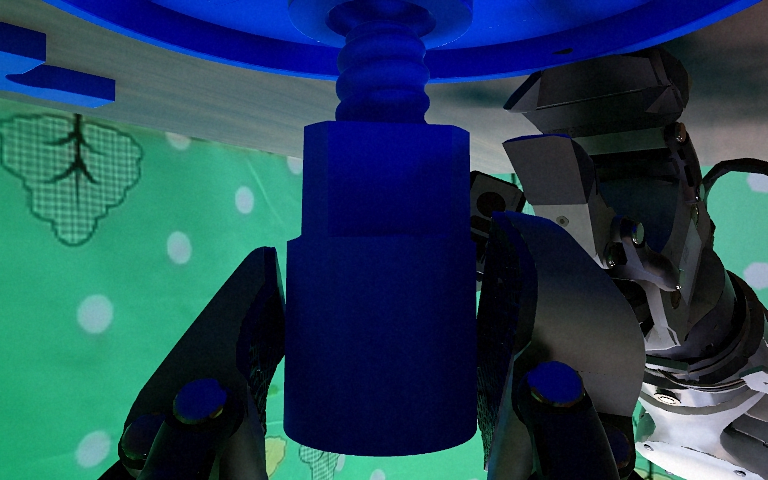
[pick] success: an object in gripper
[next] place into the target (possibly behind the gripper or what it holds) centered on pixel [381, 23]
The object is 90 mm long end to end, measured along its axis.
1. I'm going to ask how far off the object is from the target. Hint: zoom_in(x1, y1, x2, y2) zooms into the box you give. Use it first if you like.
zoom_in(190, 0, 610, 420)
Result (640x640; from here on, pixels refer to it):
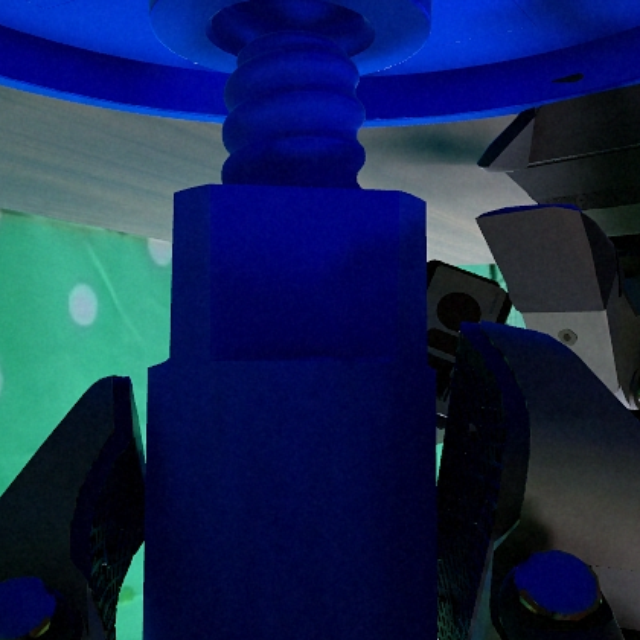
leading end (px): [293, 54]
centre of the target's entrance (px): [291, 35]
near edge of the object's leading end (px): [294, 27]
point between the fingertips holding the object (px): [292, 388]
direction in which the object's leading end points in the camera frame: [0.01, -1.00, 0.07]
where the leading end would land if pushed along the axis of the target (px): [294, 34]

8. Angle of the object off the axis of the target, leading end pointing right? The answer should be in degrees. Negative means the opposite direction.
-1

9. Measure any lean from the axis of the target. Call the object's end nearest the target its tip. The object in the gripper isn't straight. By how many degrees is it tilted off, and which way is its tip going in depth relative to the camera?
5°, tip away from the camera
